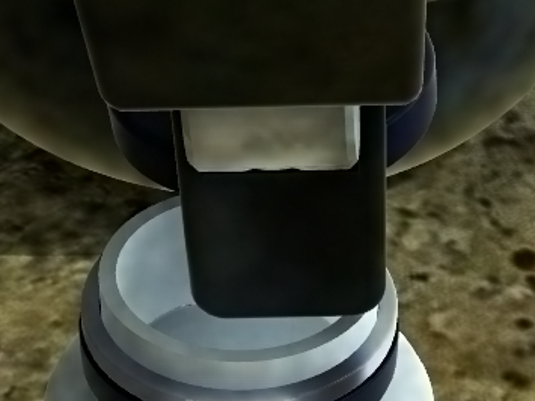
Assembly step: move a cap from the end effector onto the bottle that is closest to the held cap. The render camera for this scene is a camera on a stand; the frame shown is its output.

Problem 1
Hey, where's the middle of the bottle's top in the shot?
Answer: (239, 269)
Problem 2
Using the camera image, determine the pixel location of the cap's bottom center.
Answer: (274, 105)
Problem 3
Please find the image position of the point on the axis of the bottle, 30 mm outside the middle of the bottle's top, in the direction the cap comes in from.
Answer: (238, 47)
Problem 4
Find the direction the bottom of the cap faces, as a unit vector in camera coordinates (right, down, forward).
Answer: [0.07, 0.73, 0.68]
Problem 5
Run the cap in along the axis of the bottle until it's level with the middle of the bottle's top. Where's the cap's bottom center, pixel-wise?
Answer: (273, 199)
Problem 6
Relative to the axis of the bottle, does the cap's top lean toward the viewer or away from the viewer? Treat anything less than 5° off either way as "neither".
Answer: neither
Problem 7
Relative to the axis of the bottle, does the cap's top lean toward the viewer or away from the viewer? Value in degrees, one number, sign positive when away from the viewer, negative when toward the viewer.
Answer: -1
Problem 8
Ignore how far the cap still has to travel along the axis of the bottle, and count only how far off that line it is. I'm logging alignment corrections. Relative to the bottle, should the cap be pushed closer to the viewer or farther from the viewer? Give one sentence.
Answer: It should be pushed closer to the viewer.
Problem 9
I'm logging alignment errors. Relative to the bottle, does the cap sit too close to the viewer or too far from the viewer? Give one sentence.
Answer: It sits too far from the viewer.
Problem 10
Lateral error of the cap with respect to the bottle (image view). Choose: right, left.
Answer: Right
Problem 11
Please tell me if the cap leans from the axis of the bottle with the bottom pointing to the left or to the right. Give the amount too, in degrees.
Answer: 7° right
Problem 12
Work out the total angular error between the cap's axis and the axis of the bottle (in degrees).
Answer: 7
